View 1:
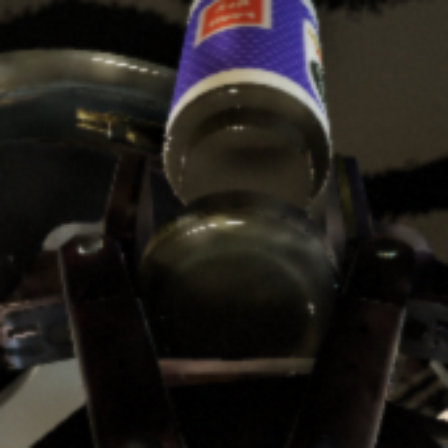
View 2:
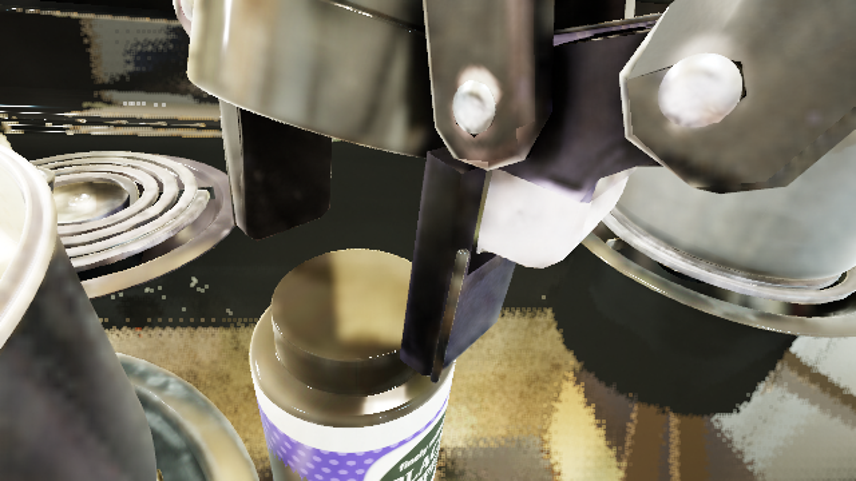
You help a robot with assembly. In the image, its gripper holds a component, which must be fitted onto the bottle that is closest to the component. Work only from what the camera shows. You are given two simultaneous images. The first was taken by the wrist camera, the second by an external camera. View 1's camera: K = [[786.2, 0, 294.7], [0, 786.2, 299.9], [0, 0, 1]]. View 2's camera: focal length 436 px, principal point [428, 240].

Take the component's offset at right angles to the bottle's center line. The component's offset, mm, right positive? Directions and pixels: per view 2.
-2 mm

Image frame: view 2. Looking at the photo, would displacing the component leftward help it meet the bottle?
No

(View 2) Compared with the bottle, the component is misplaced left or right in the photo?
Left

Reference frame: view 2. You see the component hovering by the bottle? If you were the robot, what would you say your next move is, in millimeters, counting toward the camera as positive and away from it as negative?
-1 mm

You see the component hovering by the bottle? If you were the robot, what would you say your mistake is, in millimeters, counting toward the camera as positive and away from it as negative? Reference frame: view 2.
+1 mm

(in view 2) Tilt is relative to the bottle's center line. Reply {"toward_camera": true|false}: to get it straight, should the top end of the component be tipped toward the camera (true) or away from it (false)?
{"toward_camera": true}

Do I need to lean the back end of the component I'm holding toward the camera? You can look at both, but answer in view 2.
Yes.

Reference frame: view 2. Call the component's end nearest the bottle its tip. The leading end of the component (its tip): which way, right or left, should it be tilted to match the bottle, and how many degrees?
Right, 13°
